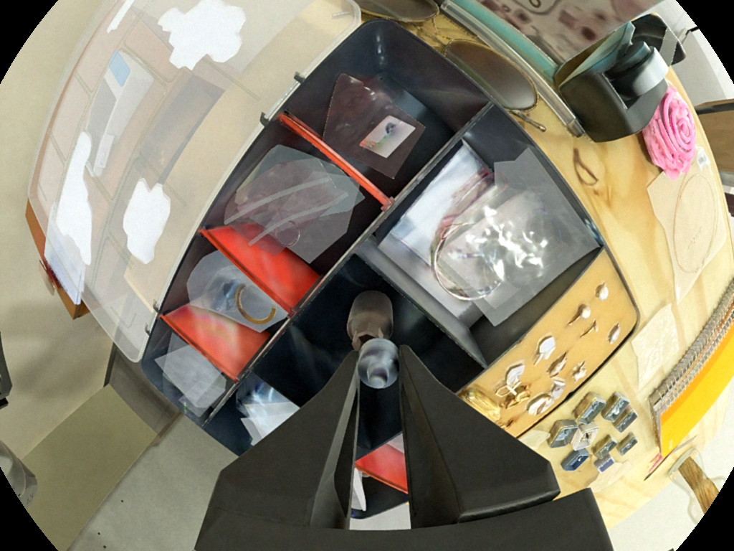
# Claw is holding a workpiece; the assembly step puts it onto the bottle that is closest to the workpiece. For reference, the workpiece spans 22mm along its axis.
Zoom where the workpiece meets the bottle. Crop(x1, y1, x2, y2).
crop(330, 310, 430, 410)
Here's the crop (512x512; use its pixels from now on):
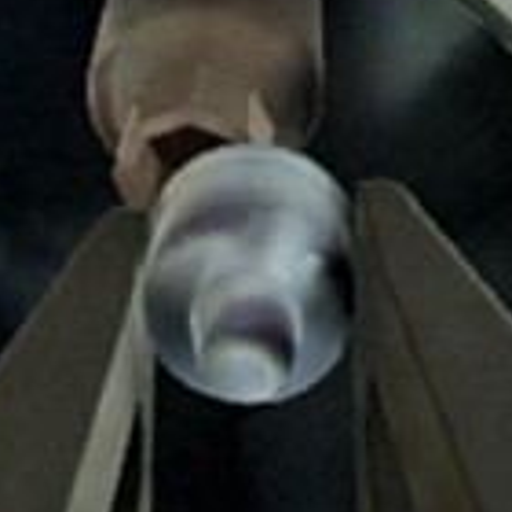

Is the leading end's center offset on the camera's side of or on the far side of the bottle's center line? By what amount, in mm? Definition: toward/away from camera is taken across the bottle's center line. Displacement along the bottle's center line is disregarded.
1.9 mm to the far side

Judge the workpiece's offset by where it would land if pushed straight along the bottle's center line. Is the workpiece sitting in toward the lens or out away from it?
out

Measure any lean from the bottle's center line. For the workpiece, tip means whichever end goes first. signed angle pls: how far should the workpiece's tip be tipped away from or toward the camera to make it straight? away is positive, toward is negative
-11°

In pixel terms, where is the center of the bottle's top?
[189, 176]

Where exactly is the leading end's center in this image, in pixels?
[254, 243]

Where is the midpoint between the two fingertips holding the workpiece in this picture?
[250, 257]

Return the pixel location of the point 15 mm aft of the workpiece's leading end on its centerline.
[250, 323]

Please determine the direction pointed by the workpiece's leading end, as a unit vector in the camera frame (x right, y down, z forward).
[0.06, -0.09, 0.99]

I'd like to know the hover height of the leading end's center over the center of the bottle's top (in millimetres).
5.8

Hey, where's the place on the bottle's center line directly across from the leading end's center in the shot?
[183, 214]

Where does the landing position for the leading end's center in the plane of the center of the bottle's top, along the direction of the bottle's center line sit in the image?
[258, 205]

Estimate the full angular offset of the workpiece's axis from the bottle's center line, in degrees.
11

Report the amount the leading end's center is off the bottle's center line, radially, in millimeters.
6.2
